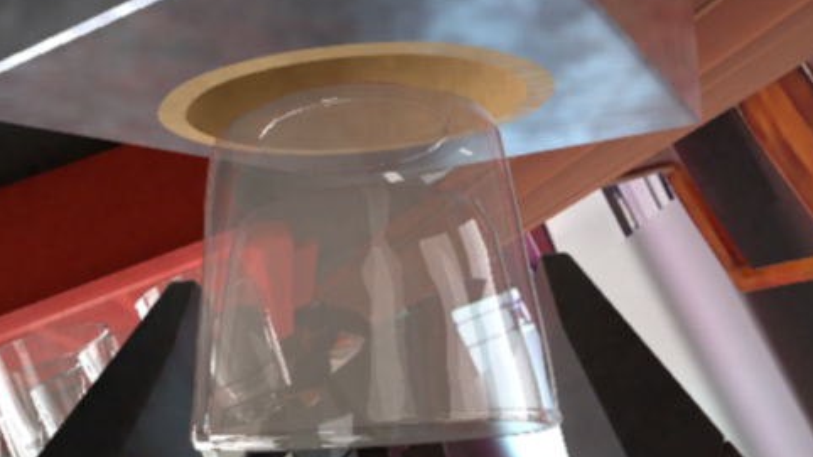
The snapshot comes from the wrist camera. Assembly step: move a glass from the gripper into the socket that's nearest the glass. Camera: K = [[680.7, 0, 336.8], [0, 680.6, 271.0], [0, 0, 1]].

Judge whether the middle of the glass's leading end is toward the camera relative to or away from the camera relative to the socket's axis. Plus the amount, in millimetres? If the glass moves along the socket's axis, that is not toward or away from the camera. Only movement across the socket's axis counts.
Toward, 3 mm

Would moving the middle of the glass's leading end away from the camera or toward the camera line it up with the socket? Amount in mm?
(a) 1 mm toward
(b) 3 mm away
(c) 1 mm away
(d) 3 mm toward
b

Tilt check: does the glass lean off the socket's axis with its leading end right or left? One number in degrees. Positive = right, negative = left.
0

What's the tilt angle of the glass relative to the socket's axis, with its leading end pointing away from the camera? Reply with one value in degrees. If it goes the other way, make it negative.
+9

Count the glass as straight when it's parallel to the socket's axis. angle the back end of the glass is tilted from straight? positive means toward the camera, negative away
+9°

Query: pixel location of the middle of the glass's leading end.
(357, 135)

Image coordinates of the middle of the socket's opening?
(355, 113)

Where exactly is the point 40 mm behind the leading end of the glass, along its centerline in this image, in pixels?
(370, 383)

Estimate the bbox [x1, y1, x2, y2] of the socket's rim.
[185, 54, 526, 149]

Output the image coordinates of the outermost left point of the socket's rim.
(190, 125)

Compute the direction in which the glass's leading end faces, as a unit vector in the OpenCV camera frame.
[-0.04, -0.98, 0.19]

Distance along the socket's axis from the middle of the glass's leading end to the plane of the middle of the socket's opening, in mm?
4 mm

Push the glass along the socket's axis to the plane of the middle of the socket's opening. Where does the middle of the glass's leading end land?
(355, 109)
